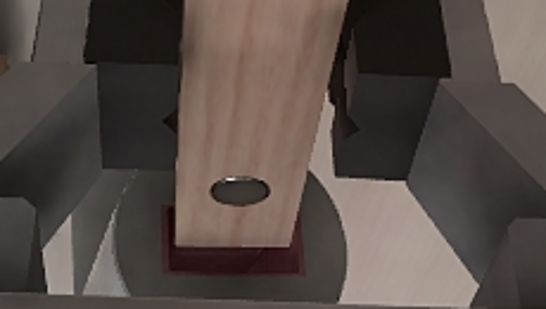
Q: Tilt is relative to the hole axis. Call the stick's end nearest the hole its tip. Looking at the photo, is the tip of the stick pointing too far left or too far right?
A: It's pointing too far right.
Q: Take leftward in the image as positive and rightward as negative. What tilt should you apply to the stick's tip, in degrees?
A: 10°
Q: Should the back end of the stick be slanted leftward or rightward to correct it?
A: It should be slanted rightward.
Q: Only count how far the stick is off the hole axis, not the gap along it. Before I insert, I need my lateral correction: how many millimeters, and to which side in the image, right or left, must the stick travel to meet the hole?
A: 1.6 mm, right
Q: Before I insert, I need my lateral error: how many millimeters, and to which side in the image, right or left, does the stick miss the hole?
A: 1.6 mm, left
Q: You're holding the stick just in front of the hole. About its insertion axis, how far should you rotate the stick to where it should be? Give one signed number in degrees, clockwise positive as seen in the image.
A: -4°
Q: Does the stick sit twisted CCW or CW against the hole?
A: It sits twisted 4° CW.
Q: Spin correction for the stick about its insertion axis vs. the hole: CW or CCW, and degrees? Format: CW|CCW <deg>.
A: CCW 4
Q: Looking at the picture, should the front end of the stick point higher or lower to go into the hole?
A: higher
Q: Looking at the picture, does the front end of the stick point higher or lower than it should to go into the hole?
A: lower
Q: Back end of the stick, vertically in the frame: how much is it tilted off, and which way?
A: 6°, up
